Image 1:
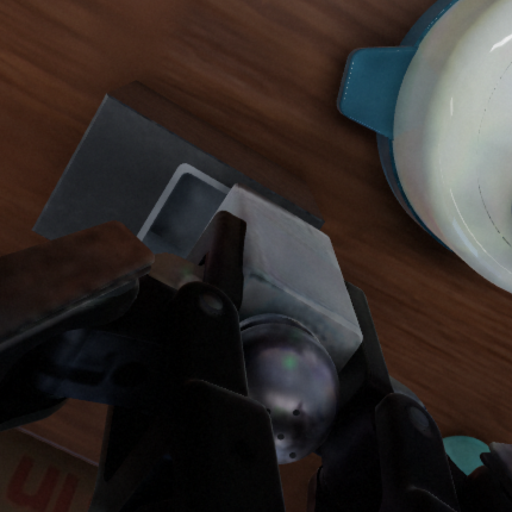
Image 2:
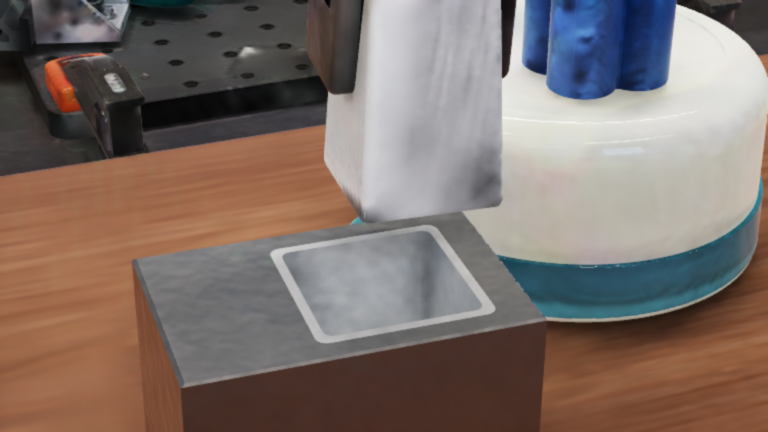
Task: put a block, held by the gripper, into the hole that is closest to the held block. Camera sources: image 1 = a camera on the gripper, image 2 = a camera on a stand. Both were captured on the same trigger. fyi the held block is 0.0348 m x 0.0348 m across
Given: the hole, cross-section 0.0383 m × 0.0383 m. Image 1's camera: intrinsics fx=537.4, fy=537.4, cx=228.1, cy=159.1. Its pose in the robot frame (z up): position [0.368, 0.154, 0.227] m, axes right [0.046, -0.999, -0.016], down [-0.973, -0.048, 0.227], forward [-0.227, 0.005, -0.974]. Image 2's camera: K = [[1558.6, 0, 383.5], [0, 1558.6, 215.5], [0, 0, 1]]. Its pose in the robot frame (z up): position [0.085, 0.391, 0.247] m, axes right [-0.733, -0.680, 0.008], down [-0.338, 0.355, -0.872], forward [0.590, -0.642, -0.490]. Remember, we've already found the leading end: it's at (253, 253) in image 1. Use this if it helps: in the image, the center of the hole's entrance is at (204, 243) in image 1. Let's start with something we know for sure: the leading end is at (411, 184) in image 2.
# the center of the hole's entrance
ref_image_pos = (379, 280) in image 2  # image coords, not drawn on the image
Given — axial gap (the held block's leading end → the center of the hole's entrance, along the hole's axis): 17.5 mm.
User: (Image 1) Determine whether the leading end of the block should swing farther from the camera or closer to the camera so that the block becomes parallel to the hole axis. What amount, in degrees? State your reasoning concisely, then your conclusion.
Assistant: Leading end at (253, 253)
50 mm back along its center line: (266, 340)
If it were straight, that would be at (260, 343)
The difference has a component of 2.4 px closer to the camera
At about 4.08 px/mm, that's 2.4 / 4.08 = 0.6 mm
Its tail end leans asin(0.6 / 50) = 1° that way, so its leading end points farther from the camera
=> Closer, 1°

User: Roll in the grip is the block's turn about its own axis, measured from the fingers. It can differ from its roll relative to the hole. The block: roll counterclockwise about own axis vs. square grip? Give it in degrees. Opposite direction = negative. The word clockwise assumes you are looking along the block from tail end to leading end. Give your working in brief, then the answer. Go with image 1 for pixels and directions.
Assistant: Across its leading end, its midline runs from (206, 224) to (299, 280)
Square in the fingers, that would run from (206, 225) to (300, 280)
So it's rolled about 1° clockwise
=> -1

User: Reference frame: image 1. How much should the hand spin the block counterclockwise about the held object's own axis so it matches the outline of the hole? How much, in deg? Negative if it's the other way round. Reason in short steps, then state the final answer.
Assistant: Across its leading end, its midline runs from (206, 224) to (299, 280)
Matched to the hole, that would run from (205, 225) to (300, 279)
So it's rolled about 1° clockwise
=> 1

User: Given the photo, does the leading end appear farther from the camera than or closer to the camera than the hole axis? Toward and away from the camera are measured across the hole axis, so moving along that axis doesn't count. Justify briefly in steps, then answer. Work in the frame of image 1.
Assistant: Image 1: leading end at (253, 253), hole at (204, 243)
Image 2: leading end at (411, 184), hole at (379, 280)
Let g be the gap along the axis, d the offset away from image 1's camera, and s the offset to the right in image 1
s ≈ 16.1 mm
In image 1 it looks 0.5 mm out along the axis: 0.38 g + 0.92 d - 0.1 s = 0.5
In image 2 it looks 22.9 mm out along the axis: 0.85 g - 0.35 d + 0.39 s = 22.9
Solving: g = 17.5 mm, d = -4.9 mm
=> Closer

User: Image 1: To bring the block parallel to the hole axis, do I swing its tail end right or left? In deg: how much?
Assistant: Left, 1°
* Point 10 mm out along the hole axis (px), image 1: (203, 255)
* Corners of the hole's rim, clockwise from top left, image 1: (184, 169), (281, 226), (223, 313), (129, 261)
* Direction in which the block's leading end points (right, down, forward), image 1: [-0.01, -0.22, 0.98]
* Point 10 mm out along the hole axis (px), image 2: (380, 243)
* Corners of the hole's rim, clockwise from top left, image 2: (279, 253), (428, 229), (485, 308), (325, 337)
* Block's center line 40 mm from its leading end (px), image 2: (415, 27)
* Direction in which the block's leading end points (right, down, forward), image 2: [-0.02, 0.88, 0.47]
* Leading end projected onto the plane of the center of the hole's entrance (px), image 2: (410, 248)
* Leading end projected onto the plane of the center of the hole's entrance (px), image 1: (252, 232)
